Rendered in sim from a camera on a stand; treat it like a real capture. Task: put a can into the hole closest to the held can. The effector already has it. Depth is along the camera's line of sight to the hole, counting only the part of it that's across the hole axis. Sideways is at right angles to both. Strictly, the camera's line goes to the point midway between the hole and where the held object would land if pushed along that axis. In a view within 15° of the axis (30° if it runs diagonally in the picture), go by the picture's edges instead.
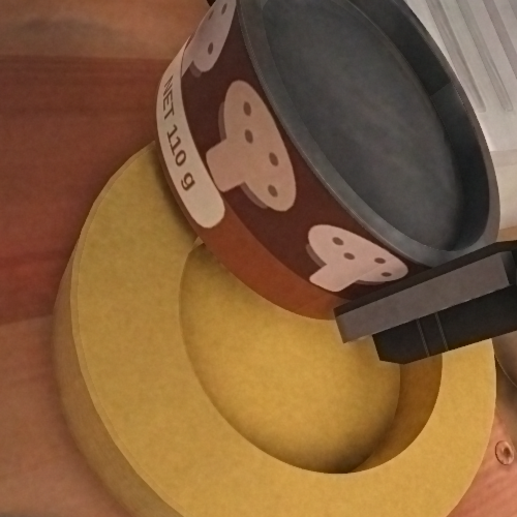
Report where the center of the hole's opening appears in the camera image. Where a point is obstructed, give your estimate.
(327, 327)
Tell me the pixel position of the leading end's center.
(288, 185)
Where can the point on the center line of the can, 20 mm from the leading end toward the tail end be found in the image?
(353, 133)
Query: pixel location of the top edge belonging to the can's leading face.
(190, 52)
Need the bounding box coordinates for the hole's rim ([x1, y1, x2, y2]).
[179, 192, 442, 473]
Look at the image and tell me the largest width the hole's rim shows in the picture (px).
300
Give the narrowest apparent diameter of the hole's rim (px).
241
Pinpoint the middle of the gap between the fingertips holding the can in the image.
(296, 164)
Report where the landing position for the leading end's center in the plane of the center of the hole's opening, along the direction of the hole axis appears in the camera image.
(270, 206)
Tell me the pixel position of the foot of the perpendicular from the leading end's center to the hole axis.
(347, 313)
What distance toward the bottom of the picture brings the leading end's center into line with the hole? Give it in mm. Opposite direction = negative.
27.6
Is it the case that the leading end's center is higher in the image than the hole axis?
yes
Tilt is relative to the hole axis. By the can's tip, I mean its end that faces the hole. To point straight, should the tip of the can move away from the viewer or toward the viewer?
away
